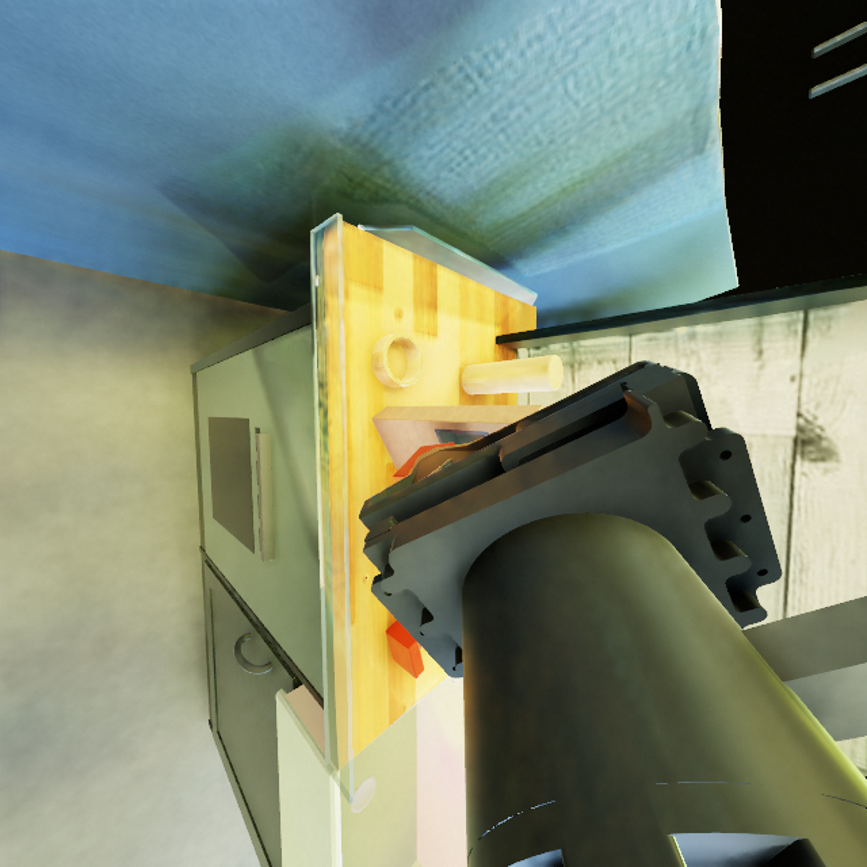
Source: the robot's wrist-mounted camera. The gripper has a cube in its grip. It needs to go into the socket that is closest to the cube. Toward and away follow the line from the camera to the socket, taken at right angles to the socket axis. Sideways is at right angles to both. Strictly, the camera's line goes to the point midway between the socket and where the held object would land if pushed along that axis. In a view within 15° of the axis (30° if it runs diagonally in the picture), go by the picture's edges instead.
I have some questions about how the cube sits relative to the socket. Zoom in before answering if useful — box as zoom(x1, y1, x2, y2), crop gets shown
zoom(380, 380, 520, 520)
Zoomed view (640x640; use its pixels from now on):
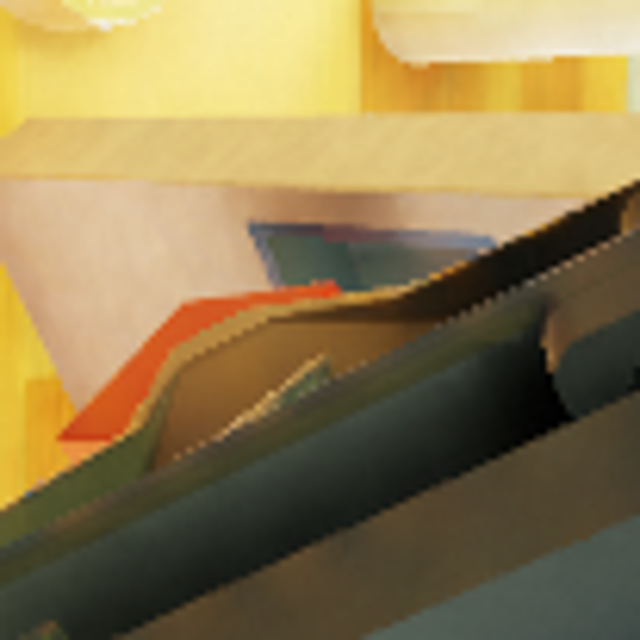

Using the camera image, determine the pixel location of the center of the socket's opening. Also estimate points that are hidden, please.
(405, 346)

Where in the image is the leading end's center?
(313, 374)

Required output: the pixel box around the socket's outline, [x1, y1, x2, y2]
[263, 235, 554, 463]

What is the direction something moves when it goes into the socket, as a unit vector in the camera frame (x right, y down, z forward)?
[0.60, -0.55, 0.58]

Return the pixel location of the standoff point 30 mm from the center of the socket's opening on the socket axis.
(272, 491)

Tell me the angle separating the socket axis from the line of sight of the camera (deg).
53°

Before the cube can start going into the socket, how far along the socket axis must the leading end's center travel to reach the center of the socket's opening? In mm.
11.5 mm

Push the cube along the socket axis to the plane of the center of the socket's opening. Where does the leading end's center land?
(362, 324)

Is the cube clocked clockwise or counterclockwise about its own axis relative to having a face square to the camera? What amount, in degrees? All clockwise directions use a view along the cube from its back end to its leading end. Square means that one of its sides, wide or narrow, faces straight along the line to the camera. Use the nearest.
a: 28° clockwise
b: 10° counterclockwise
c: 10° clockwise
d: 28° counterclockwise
a

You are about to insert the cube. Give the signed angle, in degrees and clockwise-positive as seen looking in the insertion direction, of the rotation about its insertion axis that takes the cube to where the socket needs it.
+12°

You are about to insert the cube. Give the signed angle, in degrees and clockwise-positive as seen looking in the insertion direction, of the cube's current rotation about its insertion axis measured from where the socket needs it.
-12°

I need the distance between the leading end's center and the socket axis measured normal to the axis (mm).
6.8 mm
